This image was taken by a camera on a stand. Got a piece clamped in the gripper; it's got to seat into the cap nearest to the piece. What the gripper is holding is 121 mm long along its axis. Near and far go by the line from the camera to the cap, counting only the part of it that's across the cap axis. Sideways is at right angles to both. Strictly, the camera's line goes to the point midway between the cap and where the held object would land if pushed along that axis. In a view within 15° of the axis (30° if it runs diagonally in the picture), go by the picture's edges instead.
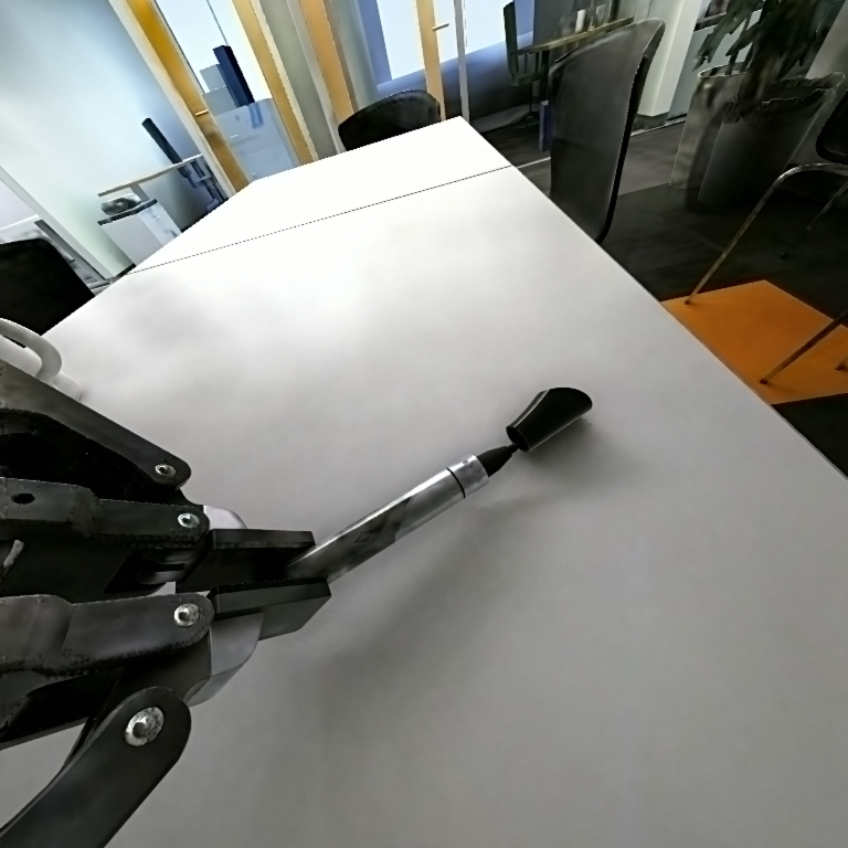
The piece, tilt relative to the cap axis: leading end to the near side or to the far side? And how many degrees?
far side, 5°

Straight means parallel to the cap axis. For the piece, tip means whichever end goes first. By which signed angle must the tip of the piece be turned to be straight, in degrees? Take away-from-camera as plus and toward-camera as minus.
-5°

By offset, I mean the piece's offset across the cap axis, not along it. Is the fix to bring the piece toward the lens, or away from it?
Away from the lens, 3 mm.

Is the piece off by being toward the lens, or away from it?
Toward the lens, 3 mm.
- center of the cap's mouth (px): [517, 438]
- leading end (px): [518, 444]
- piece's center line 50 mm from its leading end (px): [428, 499]
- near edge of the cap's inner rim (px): [522, 435]
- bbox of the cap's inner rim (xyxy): [507, 427, 528, 450]
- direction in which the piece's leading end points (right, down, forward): [0.86, -0.45, 0.25]
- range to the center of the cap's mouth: 14.6 cm
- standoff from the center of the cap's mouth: 3 mm
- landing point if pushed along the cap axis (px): [523, 441]
